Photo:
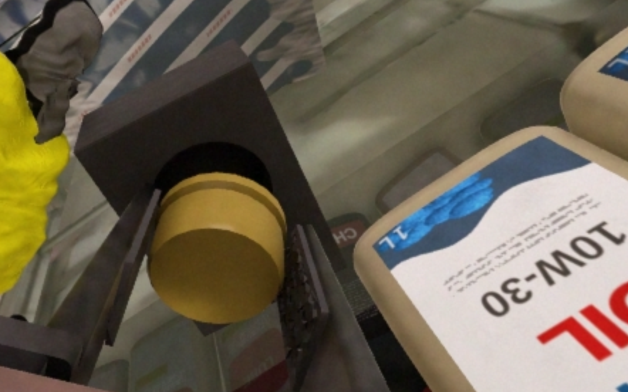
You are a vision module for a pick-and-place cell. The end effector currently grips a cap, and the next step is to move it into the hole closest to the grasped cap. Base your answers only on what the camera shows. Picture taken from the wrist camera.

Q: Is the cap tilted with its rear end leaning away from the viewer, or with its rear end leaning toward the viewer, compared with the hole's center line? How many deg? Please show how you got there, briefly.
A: Leading end at (220, 227)
20 mm back along its center line: (215, 267)
If it were straight, that would be at (230, 262)
The difference has a component of 2.5 px away from the viewer
At about 2.54 px/mm, that's 2.5 / 2.54 = 1.0 mm
Its rear end leans asin(1.0 / 20) = 3° that way, so its leading end points toward the viewer
Answer: away, 3°
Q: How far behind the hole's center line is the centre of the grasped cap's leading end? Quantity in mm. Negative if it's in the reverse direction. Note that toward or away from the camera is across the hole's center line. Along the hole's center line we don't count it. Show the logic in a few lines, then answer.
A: Leading end at (220, 227), hole at (212, 197)
Gap along the axis ≈ 20.0 mm
Pushed straight in, it lands at (213, 198)
Its miss has a component of 0.9 px away from the viewer
Scale that way ≈ 2.21 px/mm
Offset = 0.9 / 2.21 = 0.4 mm
Answer: 0.4
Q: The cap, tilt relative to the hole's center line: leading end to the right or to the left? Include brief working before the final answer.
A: Leading end at (220, 227)
20 mm back along its center line: (215, 267)
If it were straight, that would be at (230, 262)
The difference has a component of 15.6 px to the left
At about 3.18 px/mm, that's 15.6 / 3.18 = 4.9 mm
Its rear end leans asin(4.9 / 20) = 14° that way, so its leading end points to the right
Answer: right
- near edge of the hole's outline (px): (198, 143)
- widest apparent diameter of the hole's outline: 123 px
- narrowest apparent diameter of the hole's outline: 105 px
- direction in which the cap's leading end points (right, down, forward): [0.08, -0.49, 0.87]
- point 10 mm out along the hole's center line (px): (216, 211)
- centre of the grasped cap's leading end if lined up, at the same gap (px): (220, 226)
